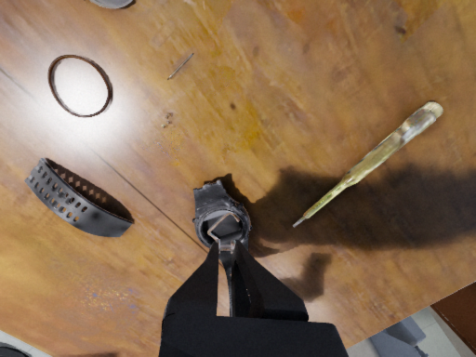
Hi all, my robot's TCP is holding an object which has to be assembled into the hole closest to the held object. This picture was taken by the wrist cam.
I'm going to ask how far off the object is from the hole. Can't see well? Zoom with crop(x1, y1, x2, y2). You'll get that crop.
crop(190, 190, 290, 290)
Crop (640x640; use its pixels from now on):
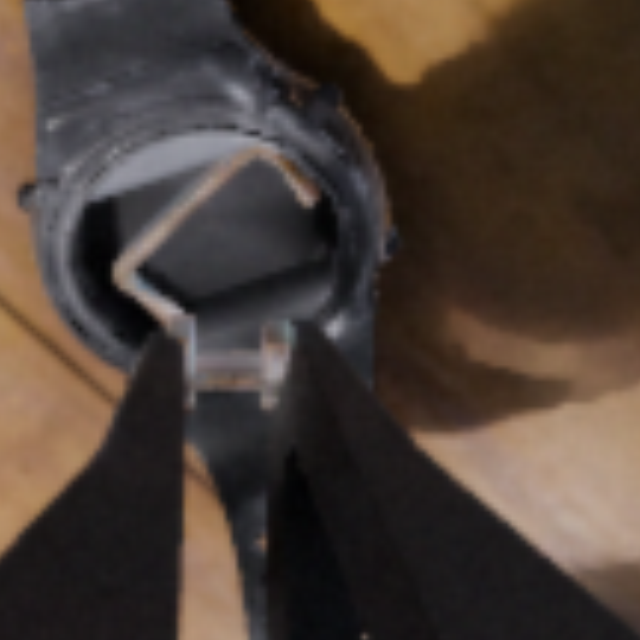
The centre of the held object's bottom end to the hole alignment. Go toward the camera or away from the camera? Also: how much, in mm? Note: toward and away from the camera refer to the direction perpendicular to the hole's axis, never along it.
away, 4.9 mm
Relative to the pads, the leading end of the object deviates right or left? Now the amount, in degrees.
Can't tell exactly from this view: somewhere between 16° left and 28° right. A closer look or another angle would help.
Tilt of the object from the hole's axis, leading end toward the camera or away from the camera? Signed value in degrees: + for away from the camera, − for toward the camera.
-14
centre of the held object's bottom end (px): (229, 351)
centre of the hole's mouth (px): (209, 255)
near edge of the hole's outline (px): (209, 137)
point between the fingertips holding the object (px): (226, 365)
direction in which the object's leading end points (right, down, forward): [-0.03, -0.58, 0.81]
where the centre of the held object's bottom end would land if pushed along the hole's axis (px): (227, 224)
